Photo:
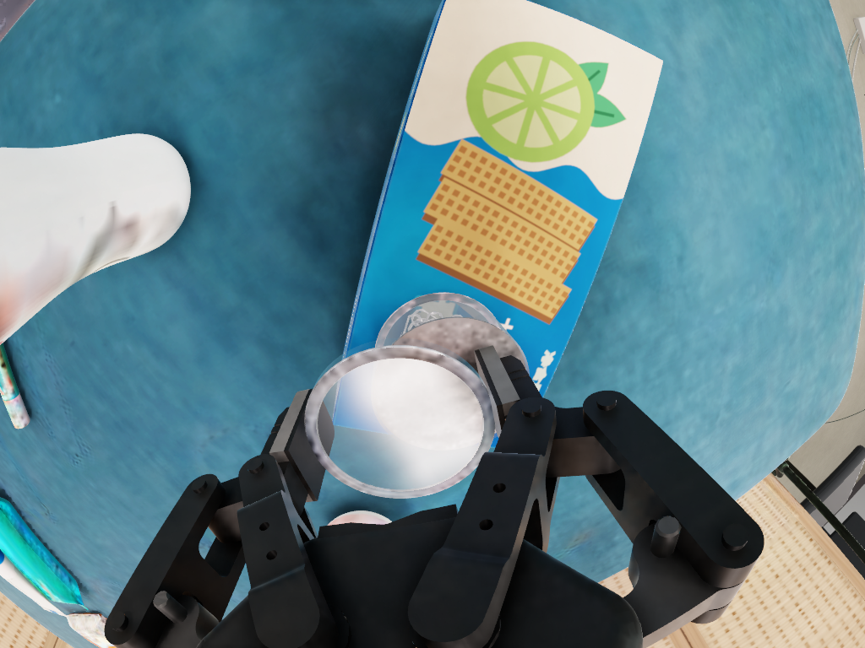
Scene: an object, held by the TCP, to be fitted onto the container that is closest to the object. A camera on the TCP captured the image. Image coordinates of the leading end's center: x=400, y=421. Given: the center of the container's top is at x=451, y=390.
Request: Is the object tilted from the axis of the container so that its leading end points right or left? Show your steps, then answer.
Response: Leading end at x=400, y=421
10 mm back along its center line: x=400, y=440
If it were straight, that would be at x=402, y=441
The difference has a component of 1.7 px left
At about 3.26 px/mm, that's 1.7 / 3.26 = 0.5 mm
Its rear end leans asin(0.5 / 10) = 3° that way, so its leading end points right
So: right
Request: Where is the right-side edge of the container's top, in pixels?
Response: x=529, y=373
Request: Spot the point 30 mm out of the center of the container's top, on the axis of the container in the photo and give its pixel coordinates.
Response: x=468, y=443
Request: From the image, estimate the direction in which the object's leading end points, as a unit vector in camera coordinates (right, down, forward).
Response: [-0.07, -0.38, 0.92]
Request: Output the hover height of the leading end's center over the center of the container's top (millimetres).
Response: 15.4
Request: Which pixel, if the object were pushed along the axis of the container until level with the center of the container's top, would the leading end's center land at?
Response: x=397, y=396
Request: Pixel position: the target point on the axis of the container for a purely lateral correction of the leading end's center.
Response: x=459, y=415
